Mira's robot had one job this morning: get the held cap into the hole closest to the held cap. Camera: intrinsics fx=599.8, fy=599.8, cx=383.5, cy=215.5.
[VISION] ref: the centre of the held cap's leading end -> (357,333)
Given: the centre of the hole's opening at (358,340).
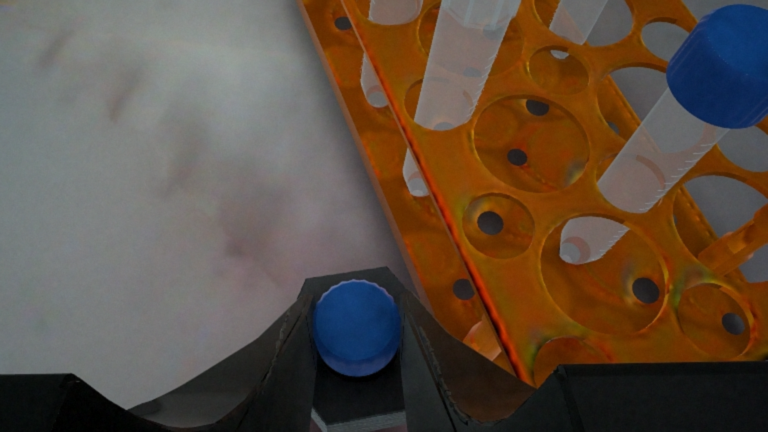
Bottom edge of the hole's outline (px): (357,382)
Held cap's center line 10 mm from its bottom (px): (356,322)
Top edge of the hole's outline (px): (359,300)
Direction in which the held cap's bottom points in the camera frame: [-0.01, 0.43, 0.90]
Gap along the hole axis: 9.7 mm
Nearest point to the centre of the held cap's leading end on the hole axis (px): (359,330)
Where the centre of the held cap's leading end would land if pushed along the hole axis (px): (356,343)
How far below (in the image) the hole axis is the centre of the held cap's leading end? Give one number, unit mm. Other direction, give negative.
0.8
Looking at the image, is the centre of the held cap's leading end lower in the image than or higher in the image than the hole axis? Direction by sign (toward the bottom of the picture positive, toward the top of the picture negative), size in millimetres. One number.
0.8
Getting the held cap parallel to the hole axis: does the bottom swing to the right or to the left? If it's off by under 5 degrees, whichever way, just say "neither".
neither
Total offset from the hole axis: 0.9 mm
